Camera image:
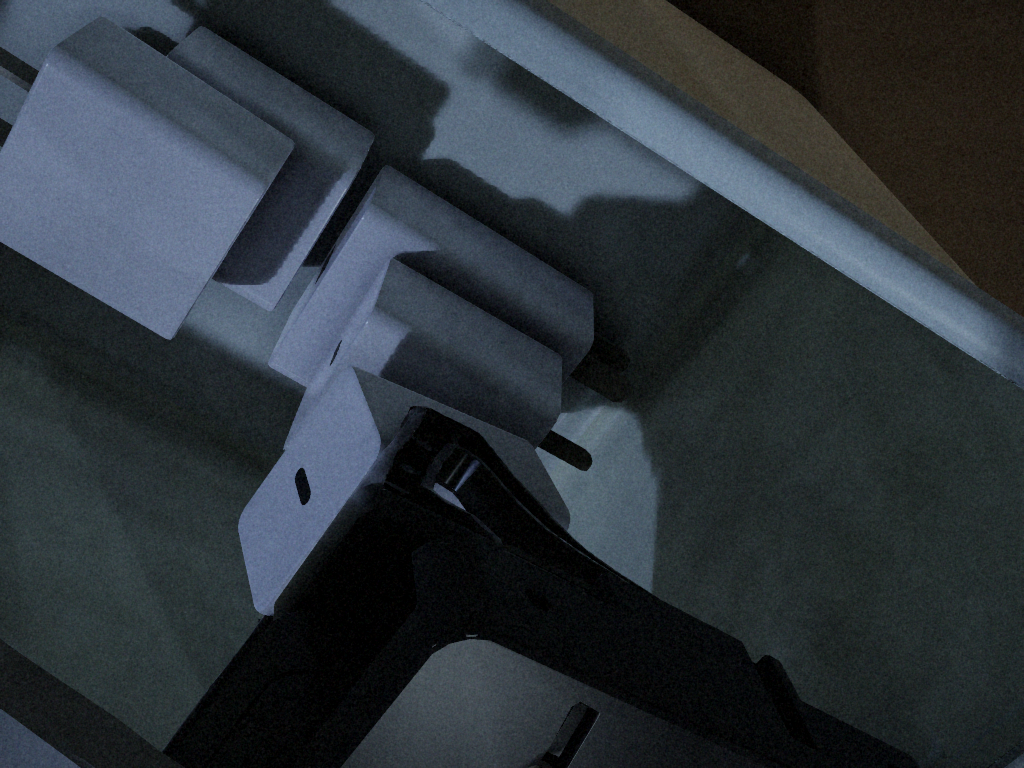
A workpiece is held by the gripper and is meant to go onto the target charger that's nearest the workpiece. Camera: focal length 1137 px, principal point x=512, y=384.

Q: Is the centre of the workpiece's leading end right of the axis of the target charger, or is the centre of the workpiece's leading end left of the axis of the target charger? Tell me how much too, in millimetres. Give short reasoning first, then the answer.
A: Leading end at x=385, y=476, target charger at x=418, y=437
Gap along the axis ≈ 14.1 mm
Pushed straight on, it lands at x=395, y=434
Its miss has a component of 22.7 px left
Scale that way ≈ 5.04 px/mm
Offset = 22.7 / 5.04 = 4.5 mm
=> left, 4.5 mm
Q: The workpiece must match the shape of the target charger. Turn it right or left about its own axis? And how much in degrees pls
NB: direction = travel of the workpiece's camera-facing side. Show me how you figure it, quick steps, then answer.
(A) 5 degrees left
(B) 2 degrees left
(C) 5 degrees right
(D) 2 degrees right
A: Across its leading end, its midline runs from x=331, y=547 to x=441, y=400
Matched to the target charger, that would run from x=339, y=549 to x=434, y=397
So it's rolled about 5° right
=> A
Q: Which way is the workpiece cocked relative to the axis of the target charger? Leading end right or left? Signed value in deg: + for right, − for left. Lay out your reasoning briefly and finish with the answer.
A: Leading end at x=385, y=476
10 mm back along its center line: x=398, y=510
If it were straight, that would be at x=377, y=508
The difference has a component of 21.0 px right
At about 5.54 px/mm, that's 21.0 / 5.54 = 3.8 mm
Its back end leans asin(3.8 / 10) = 22° that way, so its leading end points left
=> -22
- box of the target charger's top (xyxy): [280, 313, 560, 547]
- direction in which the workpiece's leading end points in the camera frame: [-0.32, -0.56, 0.76]
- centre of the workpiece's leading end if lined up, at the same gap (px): x=409, y=479
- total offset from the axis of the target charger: 4.5 mm
